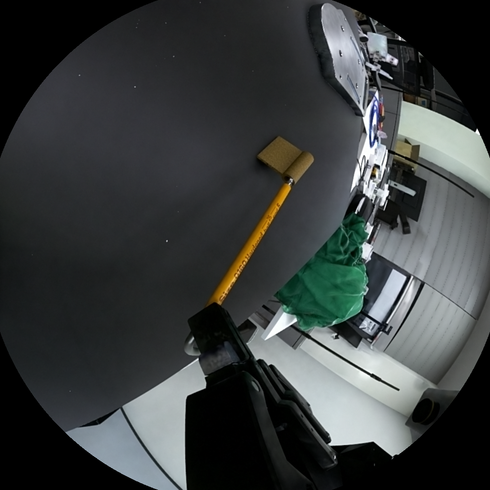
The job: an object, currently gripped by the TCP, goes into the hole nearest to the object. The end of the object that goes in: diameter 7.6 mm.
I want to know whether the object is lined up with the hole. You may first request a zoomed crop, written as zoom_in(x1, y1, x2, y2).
zoom_in(240, 140, 340, 240)
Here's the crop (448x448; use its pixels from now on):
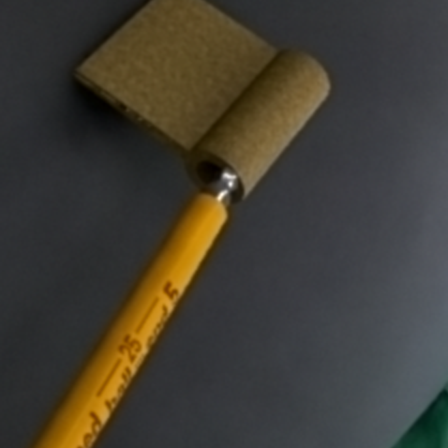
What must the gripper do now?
Swing the object's tail end 6° left and 13° farther from the camera, pivoting on its leading end. Shift the object 2 mm left and 9 mm farther from the camera. Then push it straight in.
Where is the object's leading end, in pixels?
(229, 174)
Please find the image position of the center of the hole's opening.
(213, 177)
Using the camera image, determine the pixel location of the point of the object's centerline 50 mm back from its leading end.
(119, 354)
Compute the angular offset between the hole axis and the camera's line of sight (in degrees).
56°
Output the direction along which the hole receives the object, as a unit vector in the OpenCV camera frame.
[0.62, -0.77, 0.15]
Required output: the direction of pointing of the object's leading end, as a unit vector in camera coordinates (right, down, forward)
[0.50, -0.79, 0.36]
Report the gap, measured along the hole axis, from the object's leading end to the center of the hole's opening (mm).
3 mm
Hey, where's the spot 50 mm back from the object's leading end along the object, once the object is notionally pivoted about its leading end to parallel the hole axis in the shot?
(77, 356)
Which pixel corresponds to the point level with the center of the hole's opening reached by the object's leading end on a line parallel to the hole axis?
(236, 165)
